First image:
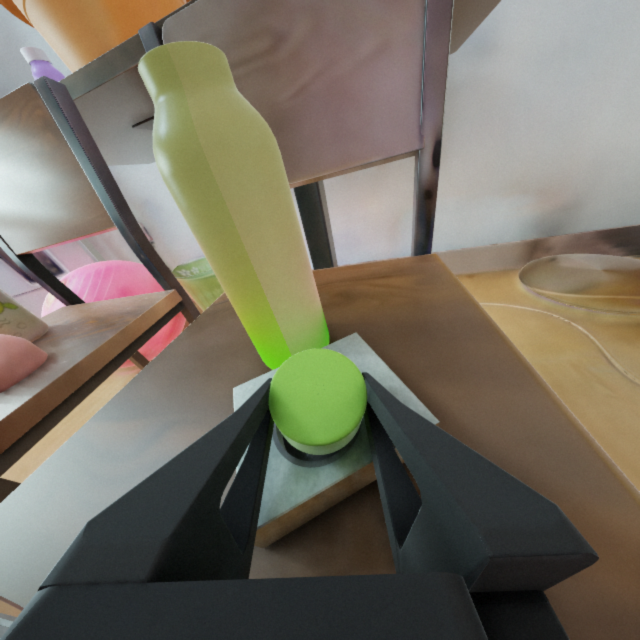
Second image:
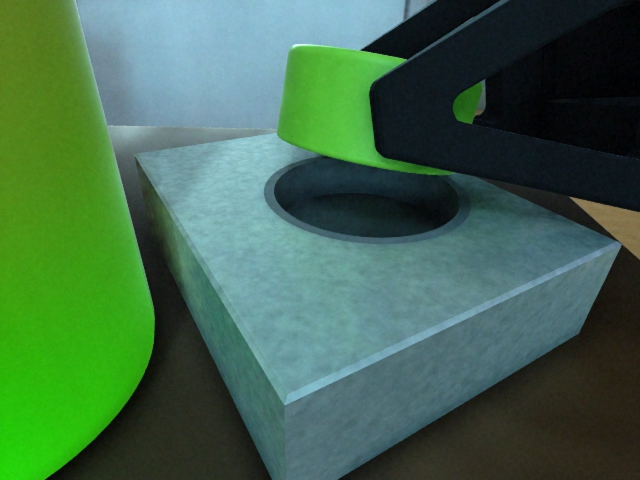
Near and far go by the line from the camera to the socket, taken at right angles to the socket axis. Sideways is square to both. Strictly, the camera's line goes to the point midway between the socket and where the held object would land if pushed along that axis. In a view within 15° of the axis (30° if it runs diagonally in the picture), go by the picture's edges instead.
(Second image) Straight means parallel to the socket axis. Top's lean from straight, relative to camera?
13° away from the camera.

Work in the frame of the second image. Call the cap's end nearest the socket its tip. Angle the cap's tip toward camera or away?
away

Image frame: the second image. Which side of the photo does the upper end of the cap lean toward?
The right.

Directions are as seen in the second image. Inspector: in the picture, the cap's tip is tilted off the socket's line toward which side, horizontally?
Left

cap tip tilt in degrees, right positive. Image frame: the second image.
-7

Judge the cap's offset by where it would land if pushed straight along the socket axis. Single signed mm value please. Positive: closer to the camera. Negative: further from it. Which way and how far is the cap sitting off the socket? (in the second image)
-4

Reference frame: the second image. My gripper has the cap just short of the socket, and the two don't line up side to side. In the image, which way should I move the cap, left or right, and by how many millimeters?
Right, 1 mm
